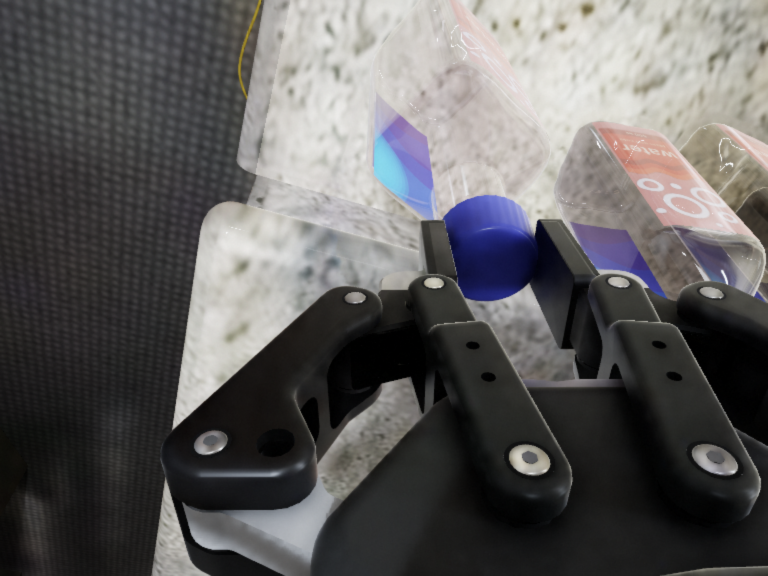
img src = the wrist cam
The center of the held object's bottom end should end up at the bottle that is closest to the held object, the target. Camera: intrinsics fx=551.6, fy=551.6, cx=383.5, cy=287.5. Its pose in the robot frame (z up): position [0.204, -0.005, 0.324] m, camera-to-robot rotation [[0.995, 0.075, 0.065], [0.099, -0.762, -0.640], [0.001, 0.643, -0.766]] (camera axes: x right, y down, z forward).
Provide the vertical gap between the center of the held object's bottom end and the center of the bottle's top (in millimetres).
2.8 mm
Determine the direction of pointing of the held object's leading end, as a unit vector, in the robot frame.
[0.00, 0.00, -1.00]
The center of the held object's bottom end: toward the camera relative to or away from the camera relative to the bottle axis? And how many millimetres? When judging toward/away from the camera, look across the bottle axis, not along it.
away, 2.1 mm
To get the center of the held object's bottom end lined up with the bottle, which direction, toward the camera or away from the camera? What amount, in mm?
toward, 2.1 mm
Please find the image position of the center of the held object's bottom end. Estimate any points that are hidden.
(483, 236)
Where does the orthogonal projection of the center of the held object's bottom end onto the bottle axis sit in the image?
(474, 232)
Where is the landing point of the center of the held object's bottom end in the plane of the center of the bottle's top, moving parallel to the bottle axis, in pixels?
(482, 231)
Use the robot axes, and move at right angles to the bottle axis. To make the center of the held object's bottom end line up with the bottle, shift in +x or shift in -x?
-x
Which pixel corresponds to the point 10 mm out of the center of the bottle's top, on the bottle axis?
(477, 245)
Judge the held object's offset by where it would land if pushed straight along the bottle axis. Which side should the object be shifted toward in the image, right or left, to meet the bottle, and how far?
Left, 2.4 mm
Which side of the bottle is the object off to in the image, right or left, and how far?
Right, 2.4 mm
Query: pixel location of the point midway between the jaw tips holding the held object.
(488, 249)
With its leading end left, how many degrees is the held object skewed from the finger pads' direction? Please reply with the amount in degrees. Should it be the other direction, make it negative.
0
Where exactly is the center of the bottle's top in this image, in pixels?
(473, 227)
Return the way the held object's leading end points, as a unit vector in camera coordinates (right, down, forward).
[0.00, -0.64, 0.77]
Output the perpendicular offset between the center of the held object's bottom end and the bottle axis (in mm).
3.2 mm
